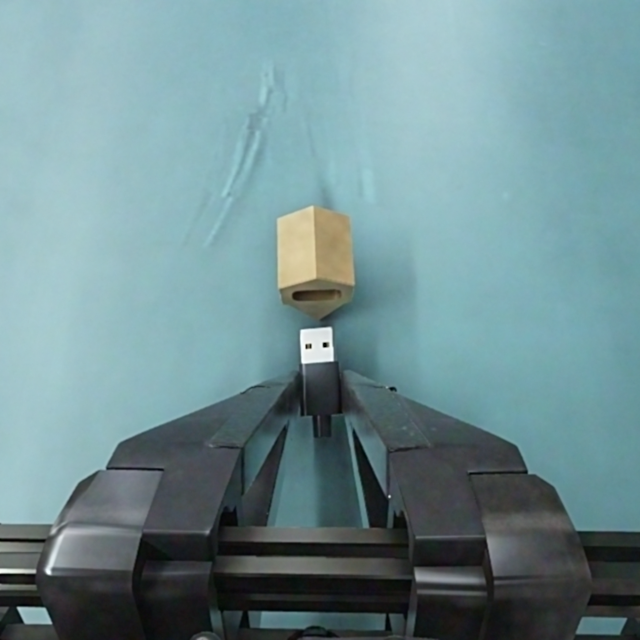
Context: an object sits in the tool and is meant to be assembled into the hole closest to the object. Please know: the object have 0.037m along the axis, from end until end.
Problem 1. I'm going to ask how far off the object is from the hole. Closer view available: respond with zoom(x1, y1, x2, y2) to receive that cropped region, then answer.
zoom(220, 200, 470, 450)
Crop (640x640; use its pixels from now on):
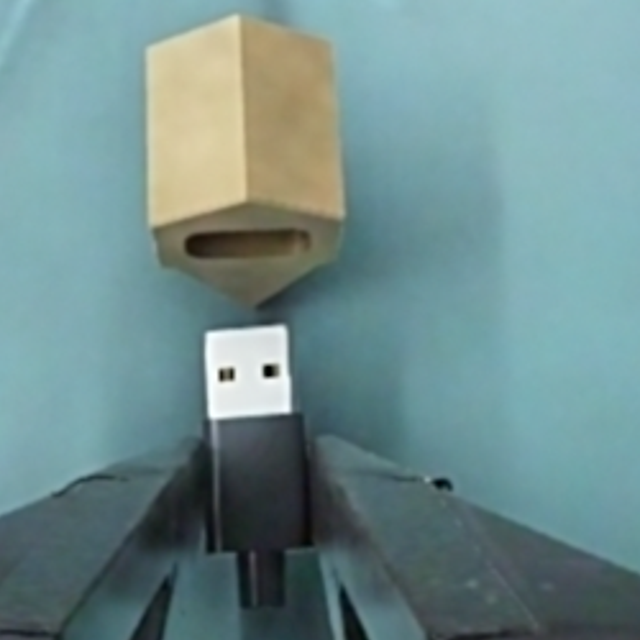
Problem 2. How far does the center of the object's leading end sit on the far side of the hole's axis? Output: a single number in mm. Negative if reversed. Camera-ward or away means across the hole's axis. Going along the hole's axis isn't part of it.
8
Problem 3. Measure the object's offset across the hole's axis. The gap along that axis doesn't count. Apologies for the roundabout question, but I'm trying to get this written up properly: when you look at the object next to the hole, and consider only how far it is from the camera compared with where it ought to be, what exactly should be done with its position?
Move it closer to the camera
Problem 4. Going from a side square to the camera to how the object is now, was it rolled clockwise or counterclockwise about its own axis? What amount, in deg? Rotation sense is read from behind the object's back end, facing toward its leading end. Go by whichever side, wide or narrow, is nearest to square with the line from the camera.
counterclockwise, 10°
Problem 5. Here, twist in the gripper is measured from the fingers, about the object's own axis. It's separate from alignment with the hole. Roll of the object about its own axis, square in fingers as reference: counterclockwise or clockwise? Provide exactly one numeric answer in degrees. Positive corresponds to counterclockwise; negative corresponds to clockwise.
9
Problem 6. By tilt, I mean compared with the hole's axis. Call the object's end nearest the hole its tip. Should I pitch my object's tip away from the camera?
Yes.
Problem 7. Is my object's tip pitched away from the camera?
No.
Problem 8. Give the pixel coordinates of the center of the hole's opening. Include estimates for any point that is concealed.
x=247, y=244
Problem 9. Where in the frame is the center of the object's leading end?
x=249, y=332
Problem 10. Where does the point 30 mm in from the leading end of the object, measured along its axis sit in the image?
x=260, y=553
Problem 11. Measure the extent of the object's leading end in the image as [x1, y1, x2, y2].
[203, 325, 294, 339]
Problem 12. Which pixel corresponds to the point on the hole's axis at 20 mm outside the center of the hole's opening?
x=253, y=388
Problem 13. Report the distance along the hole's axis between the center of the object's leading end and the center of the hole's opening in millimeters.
10 mm
